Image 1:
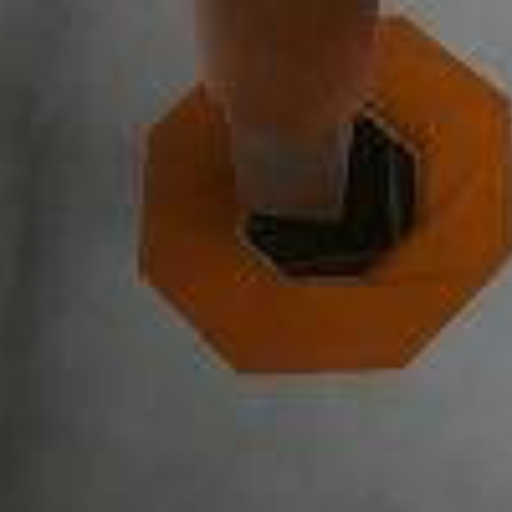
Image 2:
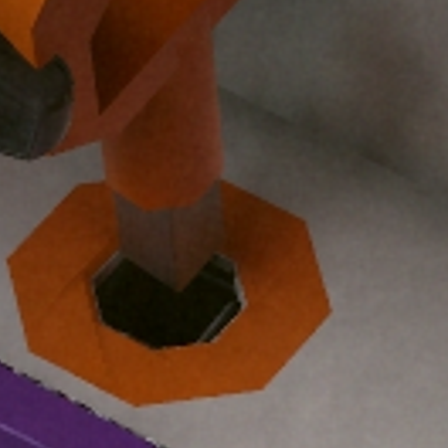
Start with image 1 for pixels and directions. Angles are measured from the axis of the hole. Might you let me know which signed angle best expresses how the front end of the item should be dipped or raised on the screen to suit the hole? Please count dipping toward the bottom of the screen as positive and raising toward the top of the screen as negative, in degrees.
-5°
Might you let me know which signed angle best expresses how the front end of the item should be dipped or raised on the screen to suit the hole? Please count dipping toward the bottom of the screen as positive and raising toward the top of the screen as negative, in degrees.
-5°
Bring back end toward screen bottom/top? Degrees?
Toward screen bottom, 5°
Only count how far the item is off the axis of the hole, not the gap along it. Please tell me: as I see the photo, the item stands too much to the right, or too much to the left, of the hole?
Too much to the left
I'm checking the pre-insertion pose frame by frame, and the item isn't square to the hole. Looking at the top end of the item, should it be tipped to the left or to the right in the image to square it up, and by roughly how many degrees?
To the left, about 15°
